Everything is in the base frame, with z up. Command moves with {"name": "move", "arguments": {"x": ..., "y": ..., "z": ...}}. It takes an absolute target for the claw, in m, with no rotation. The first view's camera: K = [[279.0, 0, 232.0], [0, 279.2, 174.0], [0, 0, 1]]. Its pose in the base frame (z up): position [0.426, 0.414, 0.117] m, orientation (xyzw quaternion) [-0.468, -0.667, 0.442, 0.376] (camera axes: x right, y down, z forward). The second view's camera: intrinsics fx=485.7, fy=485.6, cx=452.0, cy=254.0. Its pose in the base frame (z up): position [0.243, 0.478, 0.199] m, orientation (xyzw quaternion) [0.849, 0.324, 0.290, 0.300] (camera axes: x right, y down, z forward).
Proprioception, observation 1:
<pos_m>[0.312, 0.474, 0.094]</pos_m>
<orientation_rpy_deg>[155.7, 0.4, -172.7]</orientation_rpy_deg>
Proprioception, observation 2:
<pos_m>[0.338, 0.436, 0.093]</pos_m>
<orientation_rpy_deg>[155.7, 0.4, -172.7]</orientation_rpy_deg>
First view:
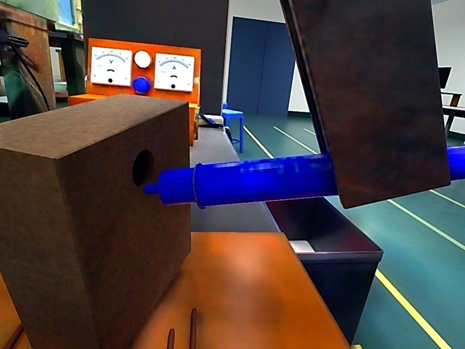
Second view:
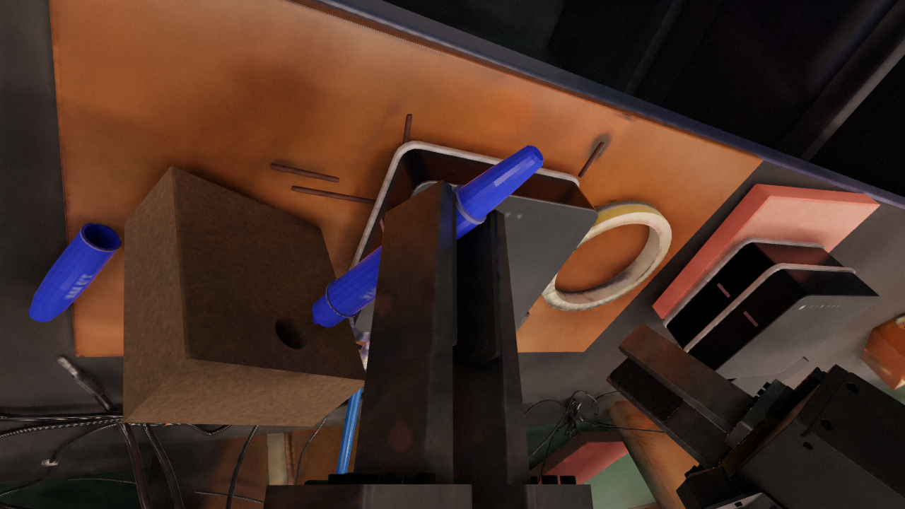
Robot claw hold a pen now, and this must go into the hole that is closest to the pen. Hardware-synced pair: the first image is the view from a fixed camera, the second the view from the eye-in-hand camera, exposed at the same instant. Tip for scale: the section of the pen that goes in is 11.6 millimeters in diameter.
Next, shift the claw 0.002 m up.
{"name": "move", "arguments": {"x": 0.338, "y": 0.436, "z": 0.095}}
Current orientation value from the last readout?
[155.7, 0.4, -172.7]
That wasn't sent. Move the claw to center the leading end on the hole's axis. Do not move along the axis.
{"name": "move", "arguments": {"x": 0.331, "y": 0.436, "z": 0.098}}
